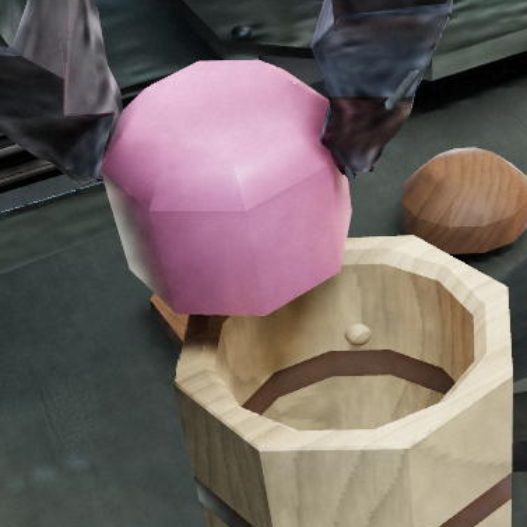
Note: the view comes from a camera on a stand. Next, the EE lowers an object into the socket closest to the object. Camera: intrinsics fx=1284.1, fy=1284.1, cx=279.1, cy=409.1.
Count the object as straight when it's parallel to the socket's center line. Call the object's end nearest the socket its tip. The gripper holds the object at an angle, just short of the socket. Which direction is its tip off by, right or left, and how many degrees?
Right, 2 degrees
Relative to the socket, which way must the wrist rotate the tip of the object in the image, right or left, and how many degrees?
Left, 2 degrees
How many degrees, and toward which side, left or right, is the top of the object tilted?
2 degrees, left
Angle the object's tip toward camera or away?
toward
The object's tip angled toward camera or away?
away
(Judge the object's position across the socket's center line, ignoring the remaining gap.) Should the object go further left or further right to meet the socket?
right
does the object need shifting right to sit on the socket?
yes
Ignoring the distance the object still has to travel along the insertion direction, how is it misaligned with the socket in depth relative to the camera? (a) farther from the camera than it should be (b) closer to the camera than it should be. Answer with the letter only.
a
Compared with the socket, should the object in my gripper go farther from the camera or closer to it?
It should go closer to the camera.
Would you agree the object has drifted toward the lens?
No
